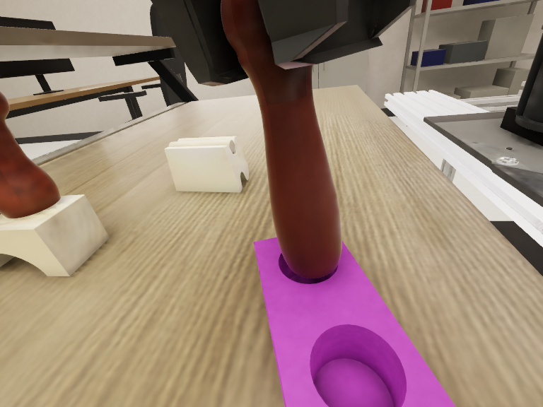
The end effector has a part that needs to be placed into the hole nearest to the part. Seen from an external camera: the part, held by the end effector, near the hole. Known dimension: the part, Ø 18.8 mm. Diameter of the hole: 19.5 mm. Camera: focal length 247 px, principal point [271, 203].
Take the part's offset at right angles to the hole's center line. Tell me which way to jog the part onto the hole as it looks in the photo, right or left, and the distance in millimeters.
Left, 1.7 millimeters
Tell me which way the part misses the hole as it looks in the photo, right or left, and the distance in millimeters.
Right, 1.7 millimeters
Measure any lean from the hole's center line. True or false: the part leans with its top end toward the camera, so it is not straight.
True
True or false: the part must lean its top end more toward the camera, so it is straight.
False
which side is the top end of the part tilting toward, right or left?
left
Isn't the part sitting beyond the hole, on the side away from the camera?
No
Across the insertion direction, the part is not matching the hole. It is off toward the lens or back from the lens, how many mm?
Toward the lens, 1.5 mm.
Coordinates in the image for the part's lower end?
[313, 258]
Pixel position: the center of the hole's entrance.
[307, 260]
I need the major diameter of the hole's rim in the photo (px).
60 px
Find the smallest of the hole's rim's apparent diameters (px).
43 px
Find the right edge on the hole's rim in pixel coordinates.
[338, 259]
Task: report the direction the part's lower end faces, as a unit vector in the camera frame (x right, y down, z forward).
[0.21, 0.83, 0.52]
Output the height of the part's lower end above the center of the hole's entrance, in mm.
2.0 mm
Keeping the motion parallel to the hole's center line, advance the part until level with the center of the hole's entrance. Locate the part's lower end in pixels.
[313, 263]
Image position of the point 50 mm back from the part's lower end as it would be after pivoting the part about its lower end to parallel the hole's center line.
[307, 87]
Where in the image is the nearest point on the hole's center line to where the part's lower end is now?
[307, 255]
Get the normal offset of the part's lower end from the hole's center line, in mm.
2.3 mm
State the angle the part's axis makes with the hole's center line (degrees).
6°
